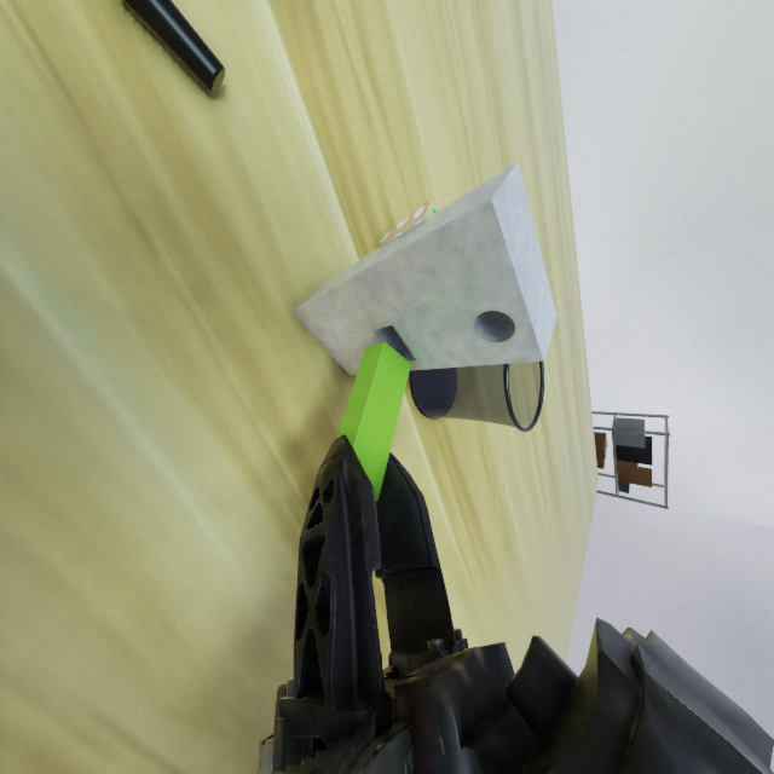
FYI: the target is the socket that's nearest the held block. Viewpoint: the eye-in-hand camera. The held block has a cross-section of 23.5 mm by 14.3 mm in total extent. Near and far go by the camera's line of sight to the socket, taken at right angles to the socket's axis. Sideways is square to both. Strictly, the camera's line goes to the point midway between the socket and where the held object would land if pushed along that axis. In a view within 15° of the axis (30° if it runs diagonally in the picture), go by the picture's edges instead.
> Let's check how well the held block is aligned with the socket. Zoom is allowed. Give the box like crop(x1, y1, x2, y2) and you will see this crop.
crop(250, 320, 460, 530)
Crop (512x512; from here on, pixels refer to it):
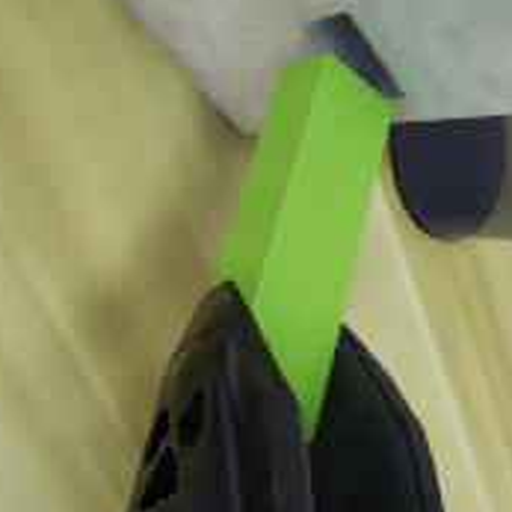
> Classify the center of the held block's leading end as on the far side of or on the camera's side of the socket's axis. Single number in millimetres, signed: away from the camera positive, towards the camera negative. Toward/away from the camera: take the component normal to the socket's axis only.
4.4
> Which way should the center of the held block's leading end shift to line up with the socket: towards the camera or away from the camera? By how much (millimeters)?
4.4 mm towards
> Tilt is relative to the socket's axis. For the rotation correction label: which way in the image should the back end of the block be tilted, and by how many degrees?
Left, 17°
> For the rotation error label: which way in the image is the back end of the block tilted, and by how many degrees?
Right, 17°
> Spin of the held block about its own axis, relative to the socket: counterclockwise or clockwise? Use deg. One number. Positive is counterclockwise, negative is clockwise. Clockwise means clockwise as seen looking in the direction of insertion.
-1
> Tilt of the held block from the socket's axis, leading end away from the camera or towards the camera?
Towards
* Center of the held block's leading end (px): [339, 84]
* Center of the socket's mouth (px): [352, 61]
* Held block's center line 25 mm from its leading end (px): [311, 186]
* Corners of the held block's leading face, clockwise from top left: [282, 62], [329, 50], [395, 105], [348, 112]
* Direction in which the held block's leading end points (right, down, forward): [0.24, -0.91, 0.35]
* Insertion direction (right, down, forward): [0.48, -0.75, 0.45]
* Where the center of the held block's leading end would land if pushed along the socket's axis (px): [348, 71]
